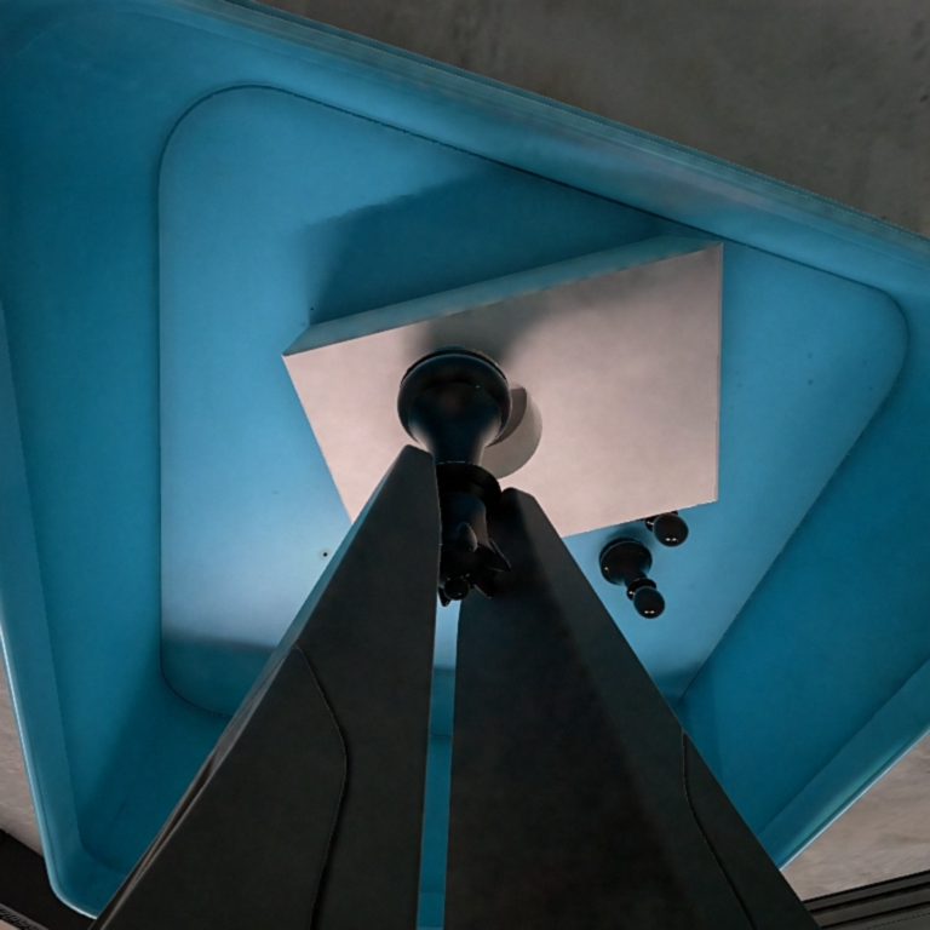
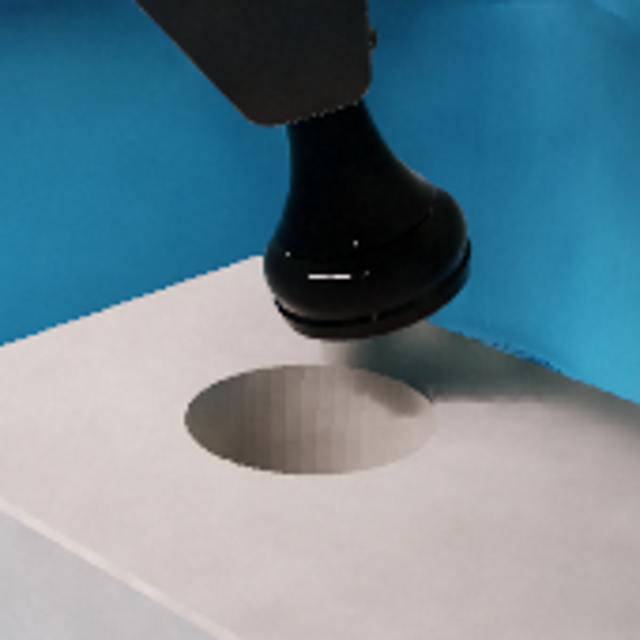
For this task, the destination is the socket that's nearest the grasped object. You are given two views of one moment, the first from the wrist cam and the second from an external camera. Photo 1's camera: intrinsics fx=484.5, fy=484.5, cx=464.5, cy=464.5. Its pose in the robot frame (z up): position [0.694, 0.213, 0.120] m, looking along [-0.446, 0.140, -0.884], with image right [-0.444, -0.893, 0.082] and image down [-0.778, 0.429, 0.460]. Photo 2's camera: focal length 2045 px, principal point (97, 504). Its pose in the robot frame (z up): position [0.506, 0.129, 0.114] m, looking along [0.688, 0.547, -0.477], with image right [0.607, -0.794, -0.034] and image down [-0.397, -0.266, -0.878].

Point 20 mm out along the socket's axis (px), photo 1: (499, 478)
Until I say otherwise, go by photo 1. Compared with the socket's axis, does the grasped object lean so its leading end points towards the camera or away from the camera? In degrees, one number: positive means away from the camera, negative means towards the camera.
-16
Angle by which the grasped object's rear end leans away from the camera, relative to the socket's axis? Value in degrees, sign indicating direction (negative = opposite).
+16
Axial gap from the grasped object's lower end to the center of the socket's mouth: 8 mm
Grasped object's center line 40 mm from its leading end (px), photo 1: (456, 588)
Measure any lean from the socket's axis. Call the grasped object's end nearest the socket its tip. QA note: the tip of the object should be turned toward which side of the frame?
Left
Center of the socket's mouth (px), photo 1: (485, 431)
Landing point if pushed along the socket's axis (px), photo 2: (373, 364)
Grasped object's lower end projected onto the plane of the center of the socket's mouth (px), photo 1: (451, 377)
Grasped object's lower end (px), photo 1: (454, 391)
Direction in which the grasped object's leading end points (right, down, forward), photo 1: [-0.02, -0.70, 0.71]
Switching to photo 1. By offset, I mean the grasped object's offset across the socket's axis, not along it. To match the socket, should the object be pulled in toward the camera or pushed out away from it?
Pushed out
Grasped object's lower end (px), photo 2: (376, 289)
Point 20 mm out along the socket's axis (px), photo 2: (313, 215)
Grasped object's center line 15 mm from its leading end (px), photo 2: (336, 153)
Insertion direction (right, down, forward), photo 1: [-0.08, -0.46, 0.88]
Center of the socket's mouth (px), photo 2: (309, 417)
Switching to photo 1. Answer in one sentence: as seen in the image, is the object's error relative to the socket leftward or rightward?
Its error is leftward.
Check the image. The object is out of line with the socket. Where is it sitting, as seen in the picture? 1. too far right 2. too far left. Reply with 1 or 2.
2
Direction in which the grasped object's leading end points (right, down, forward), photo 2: [0.32, 0.79, 0.52]
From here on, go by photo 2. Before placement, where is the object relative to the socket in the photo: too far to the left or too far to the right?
It's too far to the right.
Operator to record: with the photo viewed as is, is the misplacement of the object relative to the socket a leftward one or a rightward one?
Rightward
